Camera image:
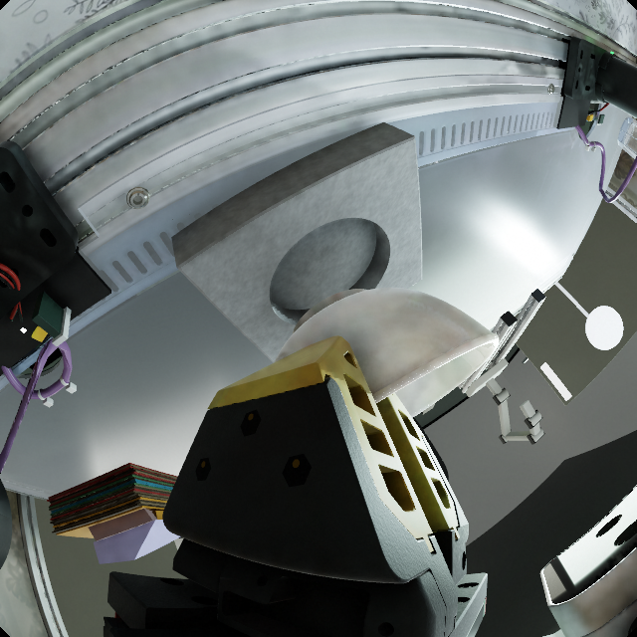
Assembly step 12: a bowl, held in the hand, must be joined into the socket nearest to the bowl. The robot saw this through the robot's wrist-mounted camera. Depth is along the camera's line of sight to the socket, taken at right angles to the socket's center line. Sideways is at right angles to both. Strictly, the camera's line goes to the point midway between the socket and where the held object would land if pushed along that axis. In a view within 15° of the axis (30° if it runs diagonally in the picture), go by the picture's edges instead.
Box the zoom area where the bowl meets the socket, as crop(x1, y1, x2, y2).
crop(170, 140, 460, 430)
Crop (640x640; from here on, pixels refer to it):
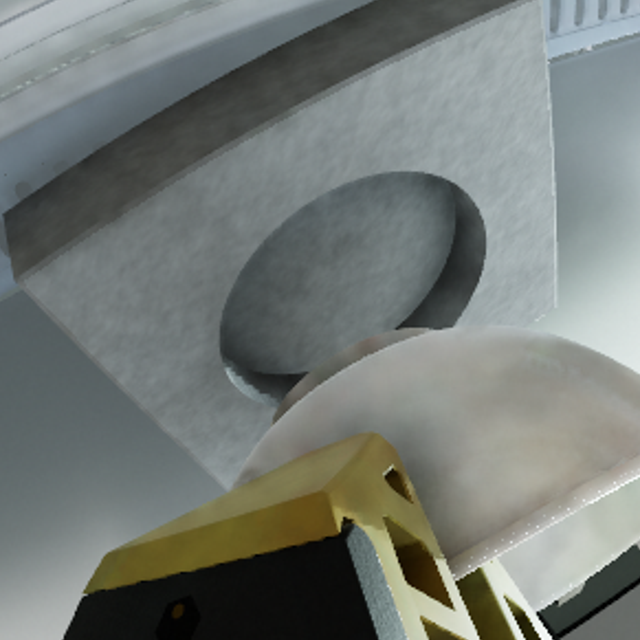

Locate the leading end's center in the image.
[365, 399]

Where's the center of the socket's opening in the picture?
[362, 303]

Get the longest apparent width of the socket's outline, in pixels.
301 px

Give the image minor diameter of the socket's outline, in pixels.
192 px

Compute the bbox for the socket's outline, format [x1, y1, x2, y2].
[219, 171, 485, 409]

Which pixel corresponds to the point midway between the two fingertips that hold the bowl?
[370, 452]

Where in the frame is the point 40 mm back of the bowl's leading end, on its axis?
[448, 543]

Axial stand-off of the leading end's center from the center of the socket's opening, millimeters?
35.5 mm

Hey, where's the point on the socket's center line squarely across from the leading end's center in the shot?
[428, 390]

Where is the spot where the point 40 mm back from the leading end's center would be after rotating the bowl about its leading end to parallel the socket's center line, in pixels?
[454, 534]

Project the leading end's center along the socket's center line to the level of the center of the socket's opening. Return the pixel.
[302, 306]

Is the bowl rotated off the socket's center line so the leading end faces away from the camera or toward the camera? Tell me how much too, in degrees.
toward, 4°

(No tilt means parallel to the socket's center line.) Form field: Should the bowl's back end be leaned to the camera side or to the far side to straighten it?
The back end should be leaned 4° to the camera side.

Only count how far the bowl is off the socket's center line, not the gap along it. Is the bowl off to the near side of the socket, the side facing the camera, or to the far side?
near

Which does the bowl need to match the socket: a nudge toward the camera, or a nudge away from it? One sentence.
It needs a nudge away from the camera.

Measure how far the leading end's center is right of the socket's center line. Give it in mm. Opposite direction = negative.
-14.0

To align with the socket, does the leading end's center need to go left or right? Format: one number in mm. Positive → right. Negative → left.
14.0

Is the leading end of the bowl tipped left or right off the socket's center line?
right

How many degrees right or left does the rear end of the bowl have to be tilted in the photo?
3° right.

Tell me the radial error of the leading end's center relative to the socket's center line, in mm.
19.8 mm
